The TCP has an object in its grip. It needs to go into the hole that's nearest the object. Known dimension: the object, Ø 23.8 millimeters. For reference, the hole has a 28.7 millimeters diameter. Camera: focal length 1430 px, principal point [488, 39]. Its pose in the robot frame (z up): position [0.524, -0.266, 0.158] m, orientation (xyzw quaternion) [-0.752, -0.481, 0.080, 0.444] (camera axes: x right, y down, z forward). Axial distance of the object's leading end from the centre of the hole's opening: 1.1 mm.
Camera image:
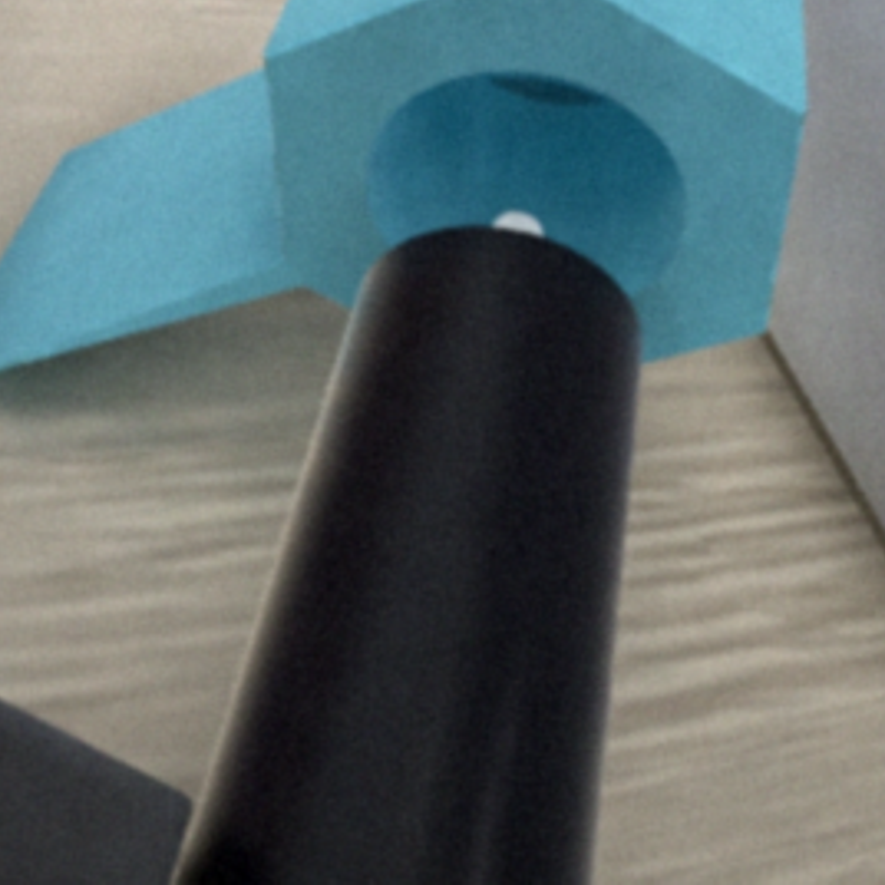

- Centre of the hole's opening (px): [523, 202]
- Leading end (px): [518, 230]
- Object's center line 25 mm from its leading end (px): [471, 462]
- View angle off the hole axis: 43°
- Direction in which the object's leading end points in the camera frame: [0.15, -0.59, 0.79]
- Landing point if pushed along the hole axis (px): [519, 222]
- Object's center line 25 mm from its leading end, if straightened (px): [473, 459]

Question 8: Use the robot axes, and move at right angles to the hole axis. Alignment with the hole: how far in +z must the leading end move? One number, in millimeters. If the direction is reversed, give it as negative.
2

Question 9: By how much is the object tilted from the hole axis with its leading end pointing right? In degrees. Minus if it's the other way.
0

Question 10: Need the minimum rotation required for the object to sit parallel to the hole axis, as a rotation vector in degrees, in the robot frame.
[0, -1, 0]

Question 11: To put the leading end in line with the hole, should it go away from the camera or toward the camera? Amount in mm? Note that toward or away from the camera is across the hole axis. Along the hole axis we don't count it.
2 mm toward

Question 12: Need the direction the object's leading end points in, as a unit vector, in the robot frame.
[-0.74, 0.68, 0.01]

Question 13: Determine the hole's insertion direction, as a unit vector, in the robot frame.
[-0.74, 0.68, 0.00]
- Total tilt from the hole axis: 1°
